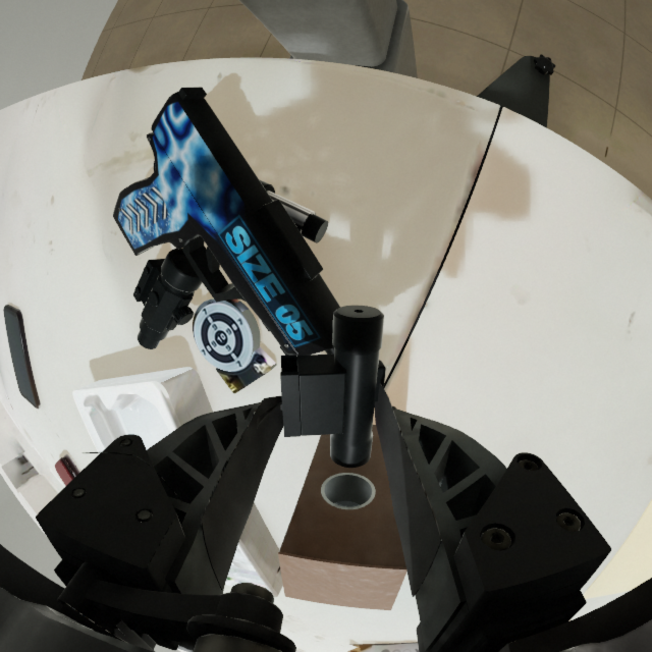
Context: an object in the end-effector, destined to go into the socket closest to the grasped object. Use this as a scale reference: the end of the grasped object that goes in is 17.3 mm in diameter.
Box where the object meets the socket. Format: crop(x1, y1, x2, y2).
crop(210, 300, 470, 560)
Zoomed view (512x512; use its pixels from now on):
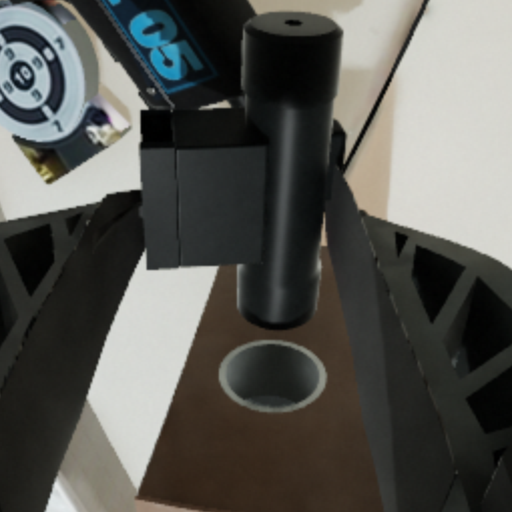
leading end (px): (276, 306)
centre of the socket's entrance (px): (272, 374)
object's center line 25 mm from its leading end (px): (283, 213)
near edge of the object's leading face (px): (274, 333)
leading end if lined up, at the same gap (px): (277, 318)
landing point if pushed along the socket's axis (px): (272, 361)

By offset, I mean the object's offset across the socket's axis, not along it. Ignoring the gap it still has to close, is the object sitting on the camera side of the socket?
No

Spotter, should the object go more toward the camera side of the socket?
Yes

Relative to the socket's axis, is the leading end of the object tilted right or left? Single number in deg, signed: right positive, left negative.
0

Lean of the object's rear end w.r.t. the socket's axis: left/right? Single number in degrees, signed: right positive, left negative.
0

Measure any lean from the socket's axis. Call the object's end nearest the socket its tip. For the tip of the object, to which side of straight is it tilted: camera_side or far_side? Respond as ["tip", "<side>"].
["tip", "far_side"]

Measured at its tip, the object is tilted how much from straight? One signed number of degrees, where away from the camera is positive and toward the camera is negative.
+4°
